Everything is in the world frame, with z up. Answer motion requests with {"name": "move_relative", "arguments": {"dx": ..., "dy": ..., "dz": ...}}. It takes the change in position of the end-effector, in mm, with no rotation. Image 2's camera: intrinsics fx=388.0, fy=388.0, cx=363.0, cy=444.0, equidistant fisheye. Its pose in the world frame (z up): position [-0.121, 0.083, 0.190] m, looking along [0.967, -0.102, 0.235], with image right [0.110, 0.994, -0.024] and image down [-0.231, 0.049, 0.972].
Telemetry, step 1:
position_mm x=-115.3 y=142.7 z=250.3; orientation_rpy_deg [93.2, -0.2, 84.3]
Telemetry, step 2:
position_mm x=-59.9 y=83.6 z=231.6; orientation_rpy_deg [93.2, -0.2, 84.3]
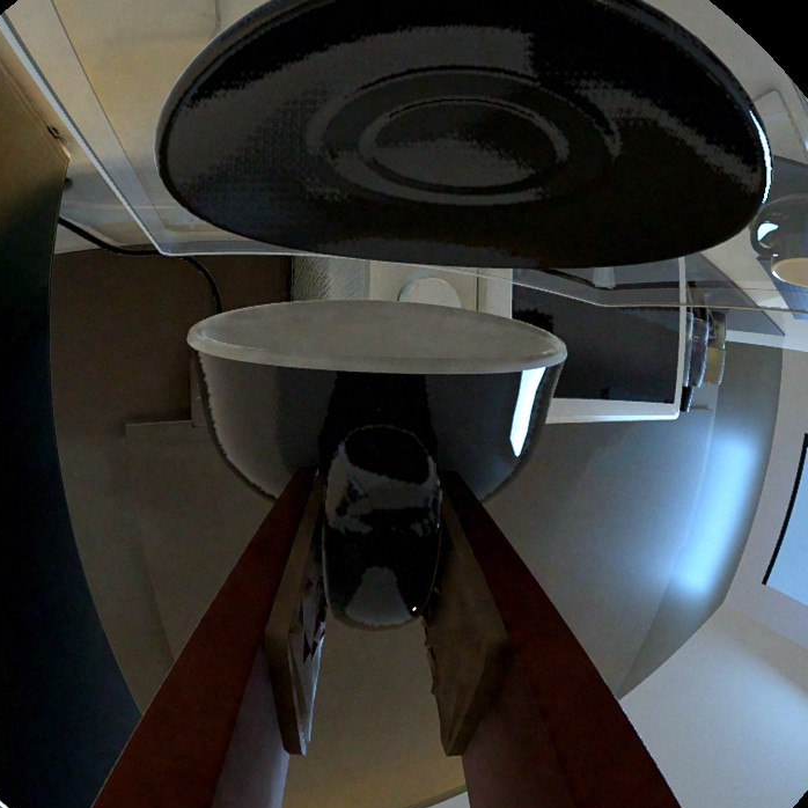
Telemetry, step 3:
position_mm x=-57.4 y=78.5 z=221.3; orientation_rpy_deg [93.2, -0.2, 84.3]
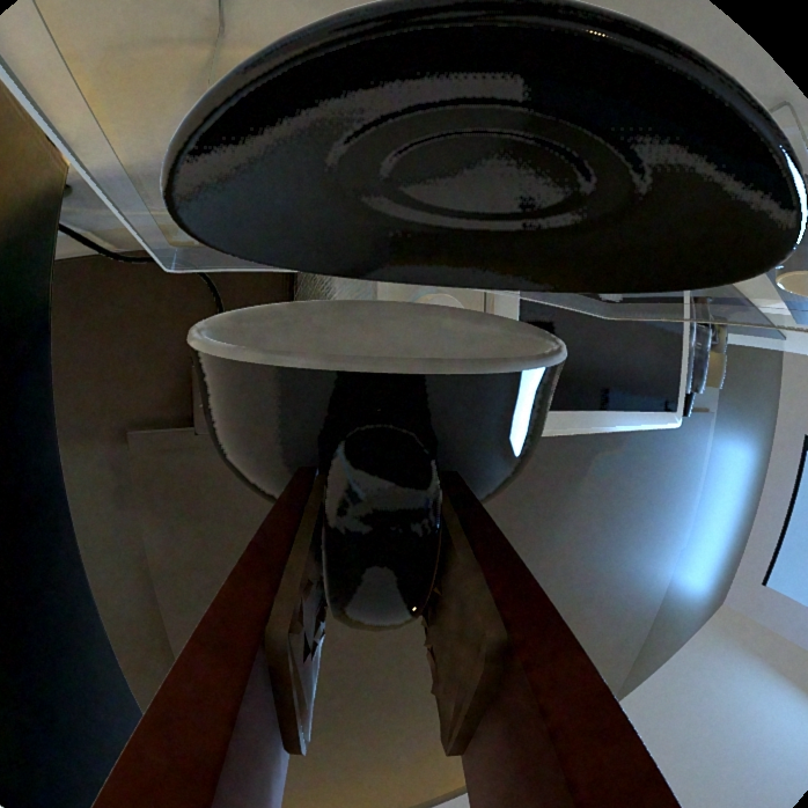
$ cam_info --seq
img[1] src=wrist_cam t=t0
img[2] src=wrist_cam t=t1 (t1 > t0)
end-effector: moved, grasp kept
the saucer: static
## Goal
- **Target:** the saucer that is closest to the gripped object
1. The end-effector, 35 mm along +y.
{"name": "move_relative", "arguments": {"dx": 0.0, "dy": 35.0, "dz": 0.0}}
